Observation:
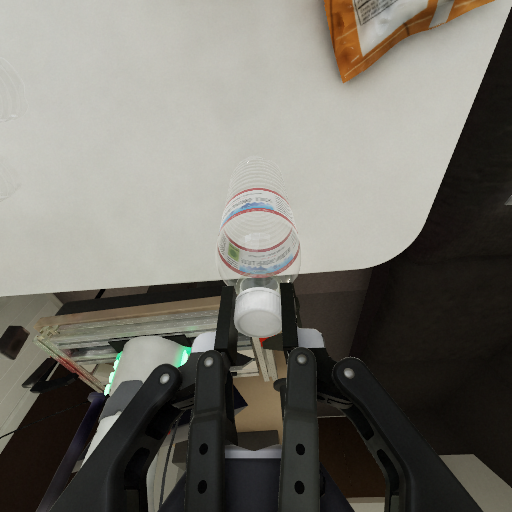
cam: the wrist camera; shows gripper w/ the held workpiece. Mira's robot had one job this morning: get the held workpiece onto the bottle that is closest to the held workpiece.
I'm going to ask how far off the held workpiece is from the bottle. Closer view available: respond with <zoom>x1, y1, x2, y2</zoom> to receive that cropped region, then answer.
<zoom>200, 250, 300, 350</zoom>
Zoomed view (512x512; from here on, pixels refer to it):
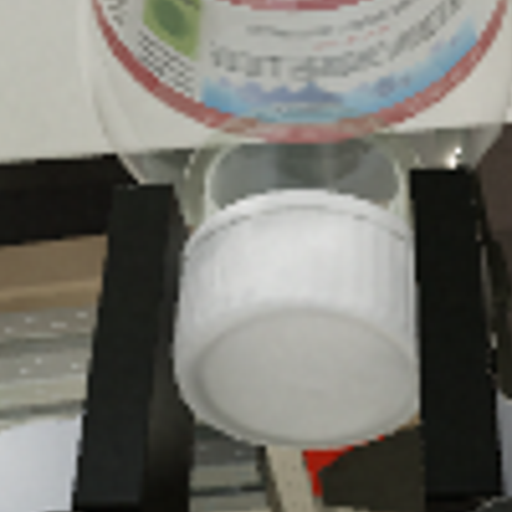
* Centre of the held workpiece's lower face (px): (305, 274)
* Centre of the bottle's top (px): (304, 198)
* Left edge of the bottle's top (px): (182, 201)
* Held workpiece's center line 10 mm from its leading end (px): (302, 346)
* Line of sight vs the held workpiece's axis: 51°
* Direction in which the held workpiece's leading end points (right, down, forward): [0.04, -0.63, 0.77]
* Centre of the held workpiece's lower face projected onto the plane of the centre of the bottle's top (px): (303, 201)
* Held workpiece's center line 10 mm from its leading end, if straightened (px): (306, 346)

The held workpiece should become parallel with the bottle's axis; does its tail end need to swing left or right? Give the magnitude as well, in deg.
Right, 3°

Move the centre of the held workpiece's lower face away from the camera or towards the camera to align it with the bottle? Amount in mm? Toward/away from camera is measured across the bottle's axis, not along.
Towards, 0.5 mm
